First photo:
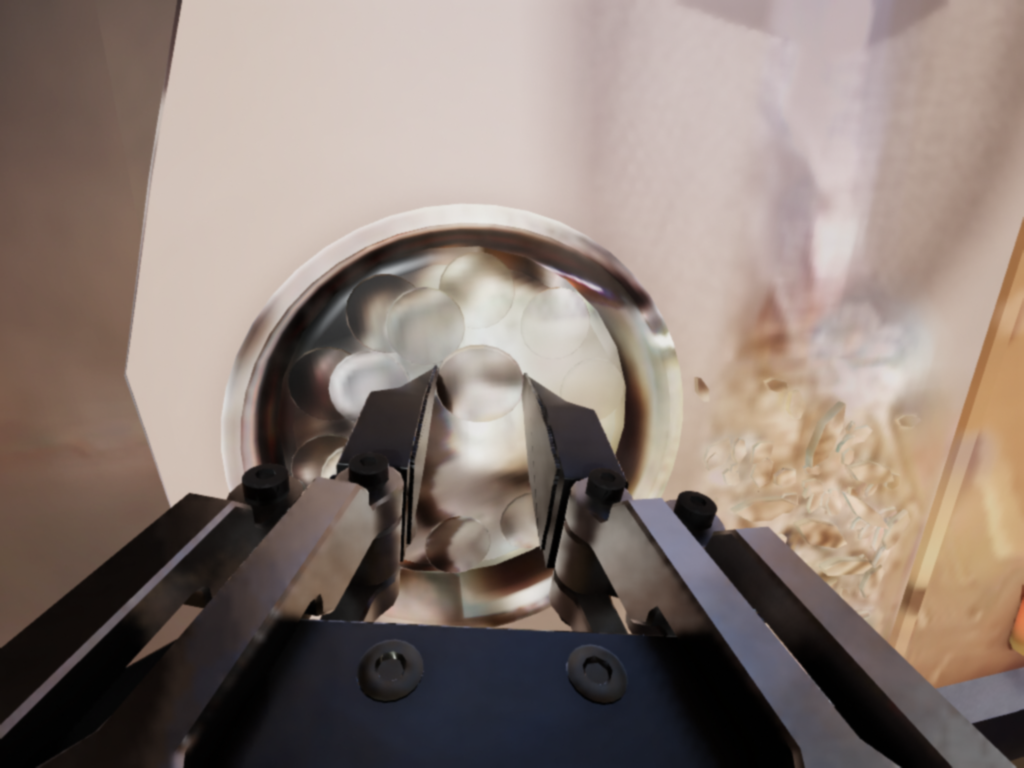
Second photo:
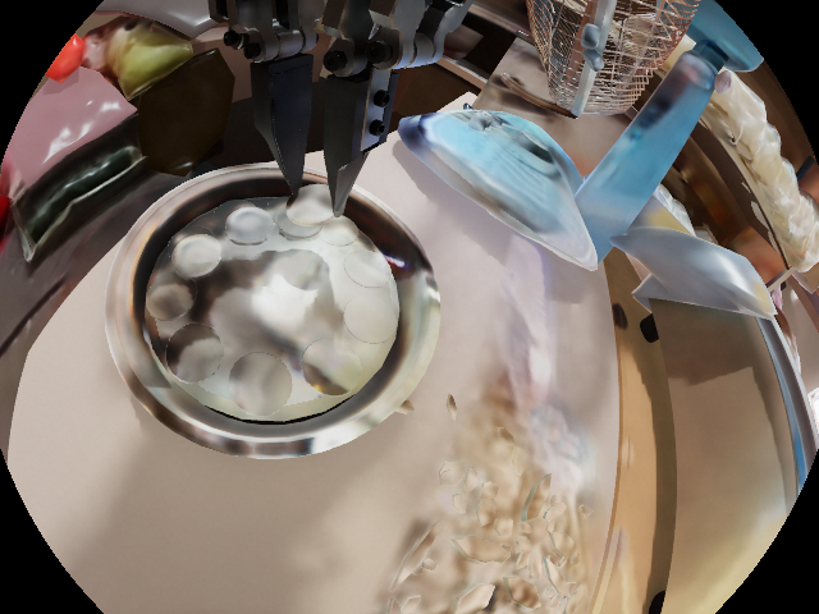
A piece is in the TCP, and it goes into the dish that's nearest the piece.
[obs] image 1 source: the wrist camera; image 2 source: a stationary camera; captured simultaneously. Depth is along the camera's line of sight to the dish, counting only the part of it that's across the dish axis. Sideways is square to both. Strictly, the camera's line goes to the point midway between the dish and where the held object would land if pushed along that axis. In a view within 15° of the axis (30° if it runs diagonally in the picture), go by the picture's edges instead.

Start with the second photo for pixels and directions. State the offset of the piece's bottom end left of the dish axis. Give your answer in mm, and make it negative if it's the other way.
-13.2
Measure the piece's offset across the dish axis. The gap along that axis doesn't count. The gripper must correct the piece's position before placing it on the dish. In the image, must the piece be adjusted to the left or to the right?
To the left
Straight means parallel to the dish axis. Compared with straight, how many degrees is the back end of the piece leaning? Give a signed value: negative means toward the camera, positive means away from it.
-6°
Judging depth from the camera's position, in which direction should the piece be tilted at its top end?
Away from the camera's position
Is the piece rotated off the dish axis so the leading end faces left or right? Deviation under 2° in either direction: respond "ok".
Right
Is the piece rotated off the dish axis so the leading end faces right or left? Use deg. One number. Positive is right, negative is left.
16
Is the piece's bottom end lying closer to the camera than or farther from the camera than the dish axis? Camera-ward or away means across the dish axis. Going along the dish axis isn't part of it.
Farther
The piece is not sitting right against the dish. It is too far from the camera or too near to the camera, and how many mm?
Too far from the camera, by 22.4 mm.
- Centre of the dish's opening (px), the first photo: [476, 447]
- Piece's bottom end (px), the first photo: [479, 383]
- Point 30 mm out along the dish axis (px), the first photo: [494, 493]
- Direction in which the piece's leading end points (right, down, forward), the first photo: [-0.05, -0.52, 0.85]
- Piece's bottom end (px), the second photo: [314, 205]
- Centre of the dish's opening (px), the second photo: [274, 262]
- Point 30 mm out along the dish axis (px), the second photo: [279, 204]
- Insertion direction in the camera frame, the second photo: [-0.39, 0.52, 0.76]
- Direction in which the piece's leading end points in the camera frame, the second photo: [-0.14, 0.43, 0.89]
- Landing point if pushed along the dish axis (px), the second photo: [309, 228]
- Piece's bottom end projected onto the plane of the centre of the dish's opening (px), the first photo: [472, 370]
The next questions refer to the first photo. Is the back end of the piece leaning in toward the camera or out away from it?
away
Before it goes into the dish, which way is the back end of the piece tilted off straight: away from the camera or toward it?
The back end is tilted 9° away from the camera.
